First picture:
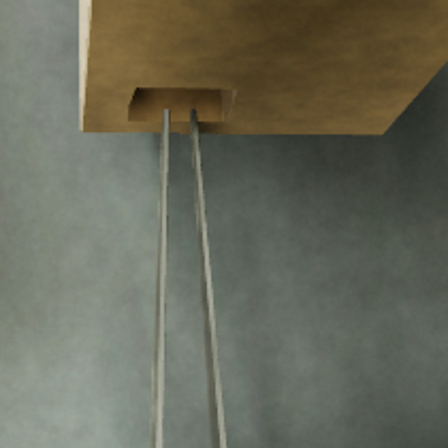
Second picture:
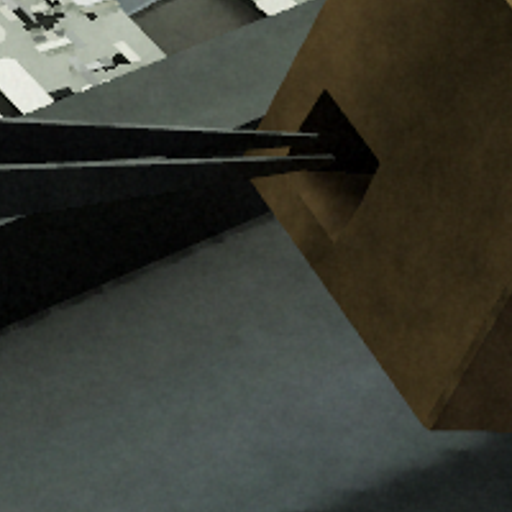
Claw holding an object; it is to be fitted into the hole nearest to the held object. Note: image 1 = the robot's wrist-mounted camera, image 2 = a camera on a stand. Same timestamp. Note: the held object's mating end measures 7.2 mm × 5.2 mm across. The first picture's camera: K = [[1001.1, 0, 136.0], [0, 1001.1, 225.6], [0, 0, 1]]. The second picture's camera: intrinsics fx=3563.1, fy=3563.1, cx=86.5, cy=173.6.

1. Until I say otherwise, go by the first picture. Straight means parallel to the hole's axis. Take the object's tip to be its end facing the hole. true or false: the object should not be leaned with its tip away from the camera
false
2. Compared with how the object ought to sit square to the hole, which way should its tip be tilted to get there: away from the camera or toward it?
Away from the camera
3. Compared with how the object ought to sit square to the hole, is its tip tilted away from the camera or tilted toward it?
Toward it
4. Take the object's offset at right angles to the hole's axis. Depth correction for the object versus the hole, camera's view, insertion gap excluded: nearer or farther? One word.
farther
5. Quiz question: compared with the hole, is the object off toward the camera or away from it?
Toward it
